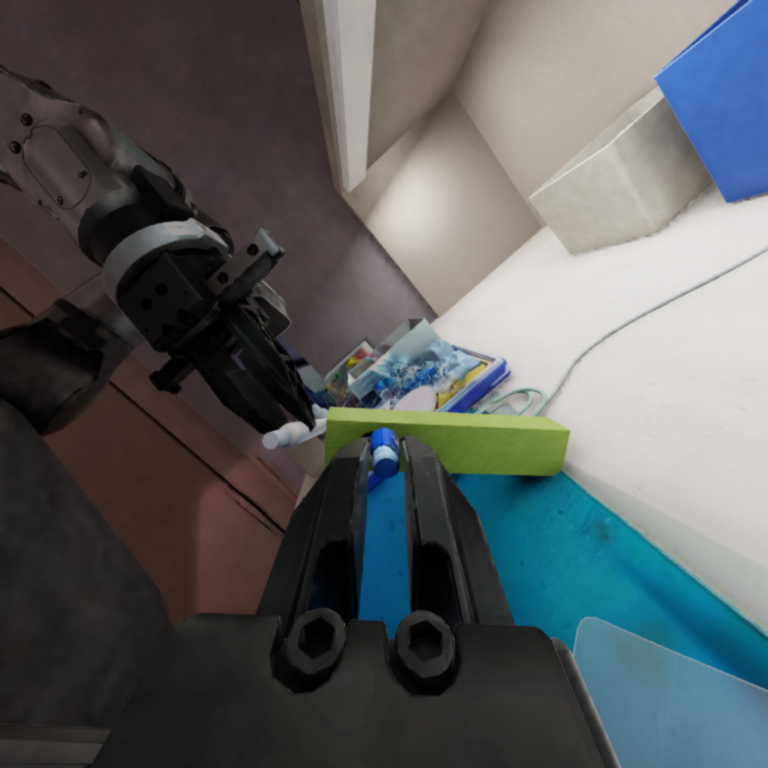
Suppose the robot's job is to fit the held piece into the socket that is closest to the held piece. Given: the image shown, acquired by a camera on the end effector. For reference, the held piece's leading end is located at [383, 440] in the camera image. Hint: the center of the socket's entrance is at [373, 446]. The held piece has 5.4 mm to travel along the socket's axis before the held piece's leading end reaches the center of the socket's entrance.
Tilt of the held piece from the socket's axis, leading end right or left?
Right

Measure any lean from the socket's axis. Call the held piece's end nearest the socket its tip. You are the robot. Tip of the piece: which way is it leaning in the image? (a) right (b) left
a

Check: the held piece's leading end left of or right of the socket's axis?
Right

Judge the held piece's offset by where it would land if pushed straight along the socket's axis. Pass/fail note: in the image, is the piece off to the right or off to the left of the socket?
Off to the right

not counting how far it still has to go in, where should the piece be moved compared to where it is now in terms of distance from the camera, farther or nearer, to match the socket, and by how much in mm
farther, 3.8 mm

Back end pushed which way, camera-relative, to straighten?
Toward the camera.

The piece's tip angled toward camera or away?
toward

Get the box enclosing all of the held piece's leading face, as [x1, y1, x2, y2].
[369, 427, 398, 453]

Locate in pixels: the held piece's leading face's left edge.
[369, 442]

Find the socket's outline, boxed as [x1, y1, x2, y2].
[357, 431, 388, 460]

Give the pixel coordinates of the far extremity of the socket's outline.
[375, 460]

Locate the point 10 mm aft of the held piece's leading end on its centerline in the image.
[385, 453]

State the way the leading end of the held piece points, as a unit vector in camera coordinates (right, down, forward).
[-0.04, -0.29, 0.96]

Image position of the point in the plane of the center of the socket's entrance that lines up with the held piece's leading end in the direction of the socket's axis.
[382, 435]

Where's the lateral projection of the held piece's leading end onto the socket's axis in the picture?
[373, 451]

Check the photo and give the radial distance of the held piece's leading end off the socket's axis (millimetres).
6.0
